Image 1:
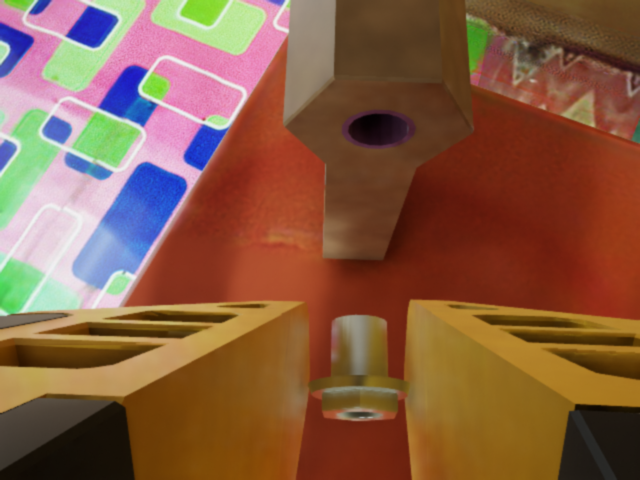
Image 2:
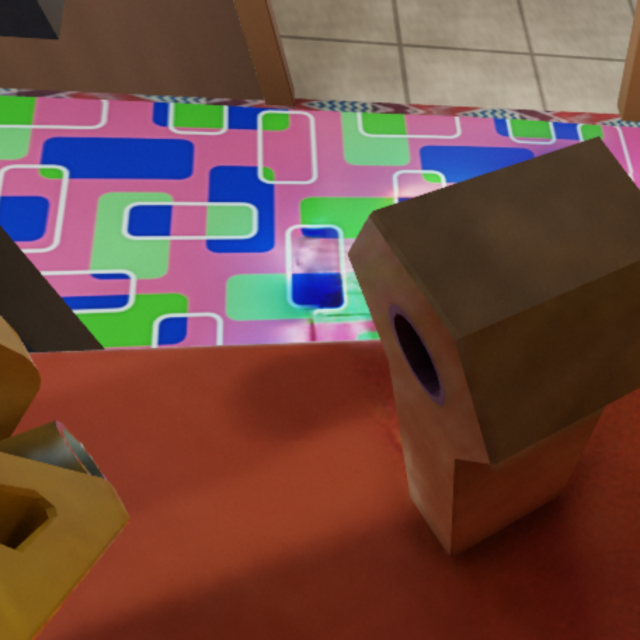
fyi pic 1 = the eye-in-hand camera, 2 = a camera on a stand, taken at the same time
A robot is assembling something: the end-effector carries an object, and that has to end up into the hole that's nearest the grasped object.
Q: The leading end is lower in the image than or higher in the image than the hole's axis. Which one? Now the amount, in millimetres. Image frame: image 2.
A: 3.3 mm higher
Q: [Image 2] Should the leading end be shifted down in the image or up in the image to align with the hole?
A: Down
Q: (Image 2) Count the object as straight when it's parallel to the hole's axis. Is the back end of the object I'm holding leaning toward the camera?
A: Yes.
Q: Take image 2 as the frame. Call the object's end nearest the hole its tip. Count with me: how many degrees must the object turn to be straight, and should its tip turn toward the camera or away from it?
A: 2 degrees, toward the camera.
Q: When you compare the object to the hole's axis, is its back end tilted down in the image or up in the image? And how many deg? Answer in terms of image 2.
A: 1° up
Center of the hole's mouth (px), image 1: (378, 130)
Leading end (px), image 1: (359, 322)
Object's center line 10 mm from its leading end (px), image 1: (359, 393)
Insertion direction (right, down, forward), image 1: [0.03, -0.93, 0.37]
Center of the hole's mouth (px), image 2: (417, 356)
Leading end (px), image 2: (85, 459)
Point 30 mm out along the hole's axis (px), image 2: (142, 475)
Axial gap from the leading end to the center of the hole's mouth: 33.0 mm
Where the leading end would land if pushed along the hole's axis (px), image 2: (402, 328)
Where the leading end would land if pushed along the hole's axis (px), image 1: (360, 124)
